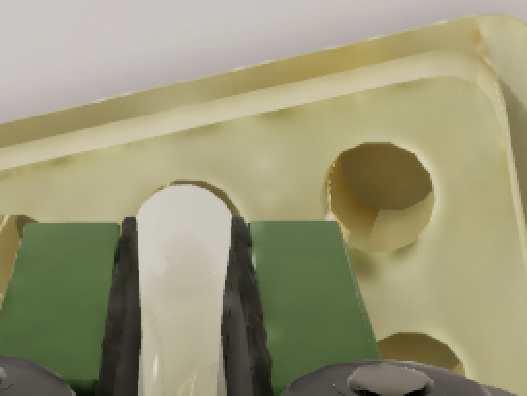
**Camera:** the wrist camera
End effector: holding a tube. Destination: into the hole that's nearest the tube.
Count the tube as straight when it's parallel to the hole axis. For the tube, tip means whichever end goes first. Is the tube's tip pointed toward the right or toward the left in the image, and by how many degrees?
Toward the left, 11°
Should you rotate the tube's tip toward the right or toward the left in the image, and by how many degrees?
Toward the right, 11°
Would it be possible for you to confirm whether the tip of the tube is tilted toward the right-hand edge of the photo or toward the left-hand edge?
It is tilted toward the left-hand edge.
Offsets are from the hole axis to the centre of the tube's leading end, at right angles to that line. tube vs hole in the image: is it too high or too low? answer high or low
high
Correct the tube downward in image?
Yes
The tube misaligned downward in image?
No
